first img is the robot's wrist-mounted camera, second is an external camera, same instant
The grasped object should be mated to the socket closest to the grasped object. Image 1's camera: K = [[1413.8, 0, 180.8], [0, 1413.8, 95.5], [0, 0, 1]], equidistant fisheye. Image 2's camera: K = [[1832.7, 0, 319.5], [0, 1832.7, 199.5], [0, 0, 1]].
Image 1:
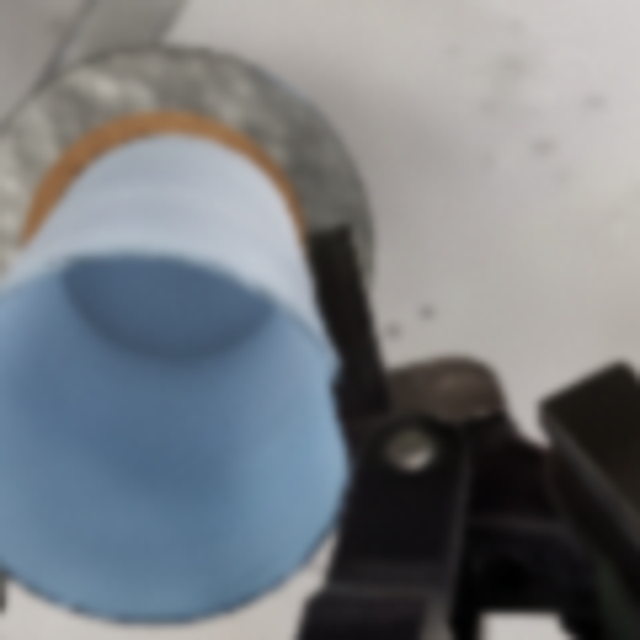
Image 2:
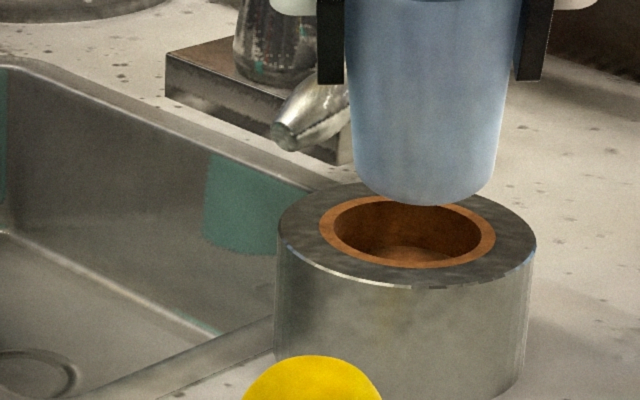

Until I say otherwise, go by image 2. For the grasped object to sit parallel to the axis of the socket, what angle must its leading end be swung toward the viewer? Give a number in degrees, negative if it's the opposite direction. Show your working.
If it were straight, the grasped object would be seen about 68° from end-on
It's seen about 54° from end-on
Its tail end leans 68 - 54 = 14° toward the viewer, so its leading end points away from the viewer
=> 14

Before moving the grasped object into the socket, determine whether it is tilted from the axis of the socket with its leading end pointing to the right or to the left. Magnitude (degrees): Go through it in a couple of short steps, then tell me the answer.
Leading end at [423, 165]
30 mm back along its center line: [427, 72]
If it were straight, that would be at [432, 60]
The difference has a component of 3.6 px to the left
At about 3.82 px/mm, that's 3.6 / 3.82 = 0.9 mm
Its tail end leans asin(0.9 / 30) = 2° that way, so its leading end points to the right
=> 2 deg right

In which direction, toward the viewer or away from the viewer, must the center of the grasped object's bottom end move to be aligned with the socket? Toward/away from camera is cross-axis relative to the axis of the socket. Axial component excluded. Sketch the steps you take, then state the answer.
Leading end at [423, 165], socket at [407, 230]
Gap along the axis ≈ 18.6 mm
Pushed straight in, it lands at [418, 228]
Its miss has a component of 3.0 px away from the viewer
Scale that way ≈ 1.48 px/mm
Offset = 3.0 / 1.48 = 2.0 mm
=> Toward

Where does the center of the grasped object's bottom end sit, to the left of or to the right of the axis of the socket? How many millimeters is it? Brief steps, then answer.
Leading end at [423, 165], socket at [407, 230]
Gap along the axis ≈ 18.6 mm
Pushed straight in, it lands at [418, 228]
Its miss has a component of 11.3 px to the right
Scale that way ≈ 3.65 px/mm
Offset = 11.3 / 3.65 = 3.1 mm
=> 3.1 mm right
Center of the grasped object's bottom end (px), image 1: [174, 250]
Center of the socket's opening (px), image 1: [164, 254]
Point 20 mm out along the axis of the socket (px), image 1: [155, 266]
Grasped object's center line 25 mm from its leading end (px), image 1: [164, 311]
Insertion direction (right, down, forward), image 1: [0.05, 0.02, 1.00]
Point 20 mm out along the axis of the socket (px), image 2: [412, 162]
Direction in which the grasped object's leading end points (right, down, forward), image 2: [0.00, 0.80, 0.61]
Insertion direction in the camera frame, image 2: [-0.05, 0.92, 0.39]
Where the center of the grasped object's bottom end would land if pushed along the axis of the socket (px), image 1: [180, 240]

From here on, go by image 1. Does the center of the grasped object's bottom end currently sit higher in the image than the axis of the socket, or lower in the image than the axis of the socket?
Higher

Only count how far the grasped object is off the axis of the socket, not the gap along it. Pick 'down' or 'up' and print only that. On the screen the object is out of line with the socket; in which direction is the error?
up
